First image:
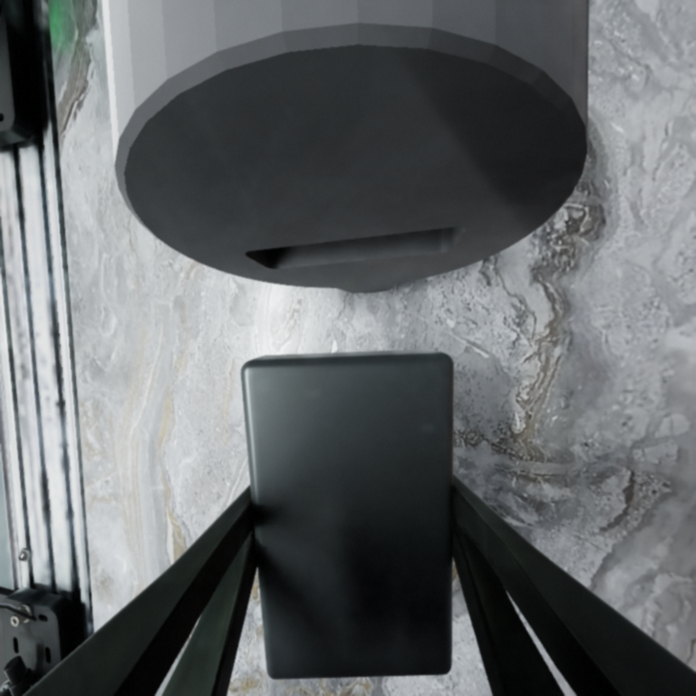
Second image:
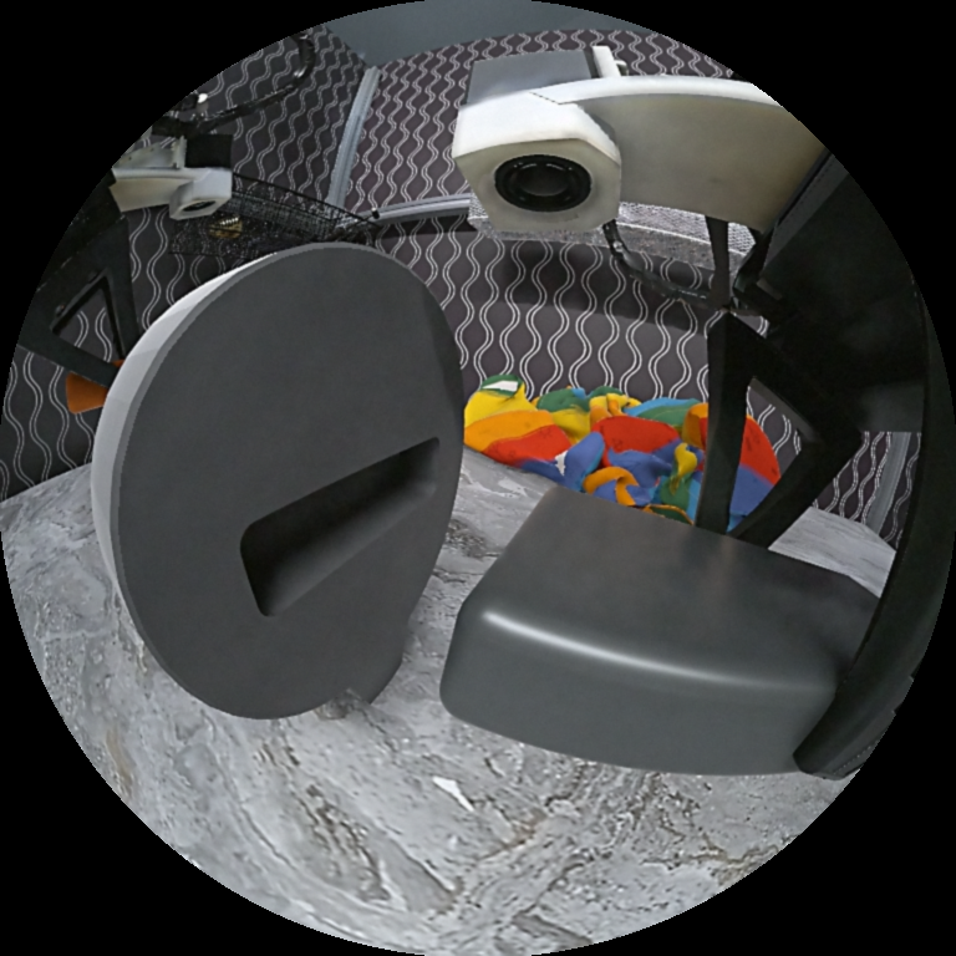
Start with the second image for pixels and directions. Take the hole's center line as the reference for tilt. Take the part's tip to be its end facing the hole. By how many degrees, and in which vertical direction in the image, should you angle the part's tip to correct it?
2.8° down

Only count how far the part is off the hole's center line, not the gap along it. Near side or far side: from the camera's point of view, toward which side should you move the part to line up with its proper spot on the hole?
Far side

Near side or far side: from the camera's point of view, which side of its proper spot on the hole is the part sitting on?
Near side

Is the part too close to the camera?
Yes.

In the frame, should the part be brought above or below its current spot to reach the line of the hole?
Above

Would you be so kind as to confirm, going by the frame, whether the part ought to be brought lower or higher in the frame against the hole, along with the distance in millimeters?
Higher, 0.8 mm
